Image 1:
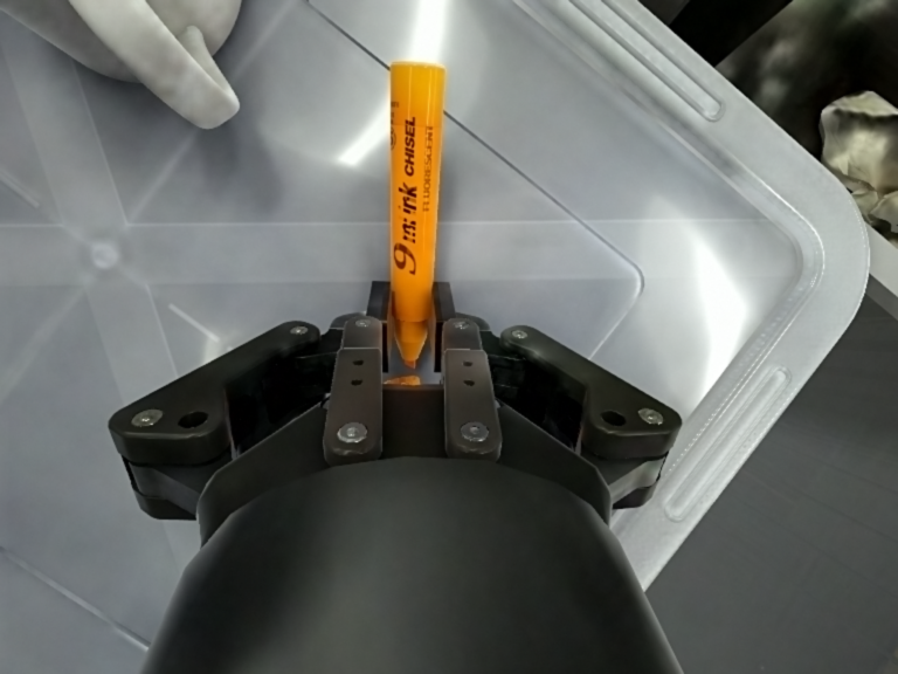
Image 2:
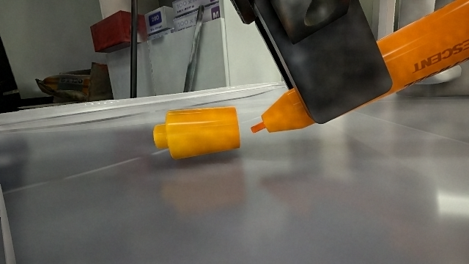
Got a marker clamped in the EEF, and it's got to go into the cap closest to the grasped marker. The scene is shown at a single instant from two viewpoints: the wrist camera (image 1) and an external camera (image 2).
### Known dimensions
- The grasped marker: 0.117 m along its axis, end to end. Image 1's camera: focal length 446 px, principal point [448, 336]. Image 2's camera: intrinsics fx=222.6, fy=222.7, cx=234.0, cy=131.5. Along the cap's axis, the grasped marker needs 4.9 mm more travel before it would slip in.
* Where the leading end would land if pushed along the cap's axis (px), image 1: [412, 378]
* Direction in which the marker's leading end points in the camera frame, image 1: [-0.06, 0.89, 0.44]
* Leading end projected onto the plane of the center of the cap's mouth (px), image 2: [238, 131]
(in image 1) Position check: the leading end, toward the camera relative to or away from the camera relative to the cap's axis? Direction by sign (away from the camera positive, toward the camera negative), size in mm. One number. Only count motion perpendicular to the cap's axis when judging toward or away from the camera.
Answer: 0.4
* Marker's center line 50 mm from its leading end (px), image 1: [414, 259]
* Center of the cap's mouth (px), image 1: [401, 380]
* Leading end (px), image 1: [411, 367]
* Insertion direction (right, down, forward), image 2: [-0.99, 0.12, -0.06]
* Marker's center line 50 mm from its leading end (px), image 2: [396, 62]
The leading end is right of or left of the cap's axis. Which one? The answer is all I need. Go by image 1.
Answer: Right
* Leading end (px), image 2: [252, 130]
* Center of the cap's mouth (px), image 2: [237, 127]
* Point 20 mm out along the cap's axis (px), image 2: [288, 120]
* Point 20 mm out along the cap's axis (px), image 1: [393, 336]
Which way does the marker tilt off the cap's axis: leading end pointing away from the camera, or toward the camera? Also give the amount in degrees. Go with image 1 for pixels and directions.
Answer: Away, 22°
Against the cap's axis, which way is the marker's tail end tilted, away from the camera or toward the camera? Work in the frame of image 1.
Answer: Toward
